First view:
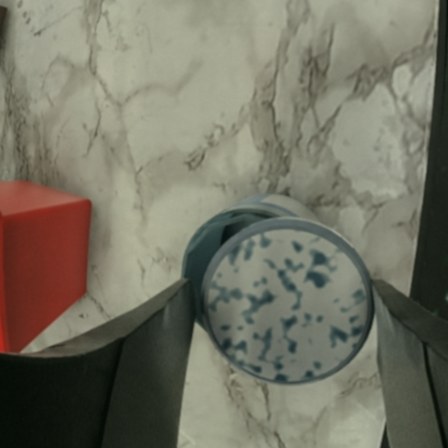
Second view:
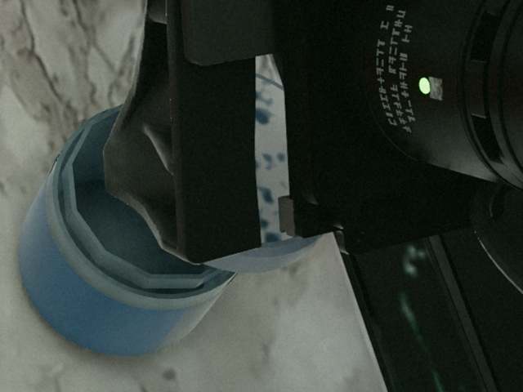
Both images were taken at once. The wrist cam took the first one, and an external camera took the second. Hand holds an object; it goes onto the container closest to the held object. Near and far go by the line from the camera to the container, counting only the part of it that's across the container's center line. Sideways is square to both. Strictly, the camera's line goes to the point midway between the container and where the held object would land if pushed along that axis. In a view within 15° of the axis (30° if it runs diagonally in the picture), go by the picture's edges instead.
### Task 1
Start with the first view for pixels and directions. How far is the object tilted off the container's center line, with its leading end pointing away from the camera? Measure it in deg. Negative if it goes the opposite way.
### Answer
+7

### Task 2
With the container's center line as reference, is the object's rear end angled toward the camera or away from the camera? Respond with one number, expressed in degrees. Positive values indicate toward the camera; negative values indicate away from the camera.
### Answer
+7

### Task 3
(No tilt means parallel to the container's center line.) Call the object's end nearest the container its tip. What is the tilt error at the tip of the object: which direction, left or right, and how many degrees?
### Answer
Left, 2°
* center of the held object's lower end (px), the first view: (288, 301)
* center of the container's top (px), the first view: (246, 288)
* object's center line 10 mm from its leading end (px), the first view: (286, 308)
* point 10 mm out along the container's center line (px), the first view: (239, 297)
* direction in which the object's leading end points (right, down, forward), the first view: [-0.03, -0.14, 0.99]
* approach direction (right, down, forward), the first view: [0.06, -0.23, 0.97]
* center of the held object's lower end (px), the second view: (228, 174)
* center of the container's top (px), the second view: (165, 187)
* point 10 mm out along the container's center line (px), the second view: (174, 173)
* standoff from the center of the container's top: 0.49 cm
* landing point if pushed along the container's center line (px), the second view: (223, 181)
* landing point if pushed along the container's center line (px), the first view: (290, 296)
